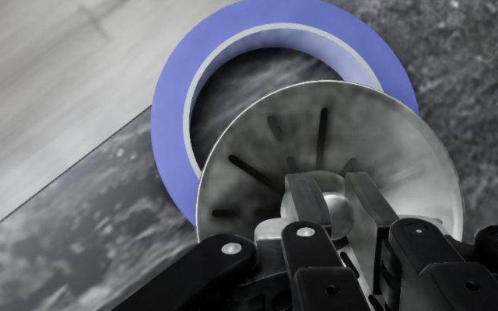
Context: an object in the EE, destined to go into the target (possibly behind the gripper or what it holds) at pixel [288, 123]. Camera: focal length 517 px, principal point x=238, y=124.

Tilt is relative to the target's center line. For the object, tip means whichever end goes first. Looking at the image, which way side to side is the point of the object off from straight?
Right
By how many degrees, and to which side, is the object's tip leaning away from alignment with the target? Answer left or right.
2 degrees, right
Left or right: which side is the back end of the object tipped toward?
Left
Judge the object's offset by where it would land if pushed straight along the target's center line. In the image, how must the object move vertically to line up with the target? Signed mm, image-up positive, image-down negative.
+33.0 mm
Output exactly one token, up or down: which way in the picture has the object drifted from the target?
down
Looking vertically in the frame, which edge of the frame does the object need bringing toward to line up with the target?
The top edge
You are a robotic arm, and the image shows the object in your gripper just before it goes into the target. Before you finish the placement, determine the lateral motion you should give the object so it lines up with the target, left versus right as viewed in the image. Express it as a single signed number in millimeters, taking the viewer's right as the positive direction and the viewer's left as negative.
-7.3 mm
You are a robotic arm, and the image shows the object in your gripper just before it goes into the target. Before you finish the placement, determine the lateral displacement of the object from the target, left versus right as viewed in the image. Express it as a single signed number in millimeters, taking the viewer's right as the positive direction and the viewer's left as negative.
+7.3 mm
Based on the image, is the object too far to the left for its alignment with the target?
No
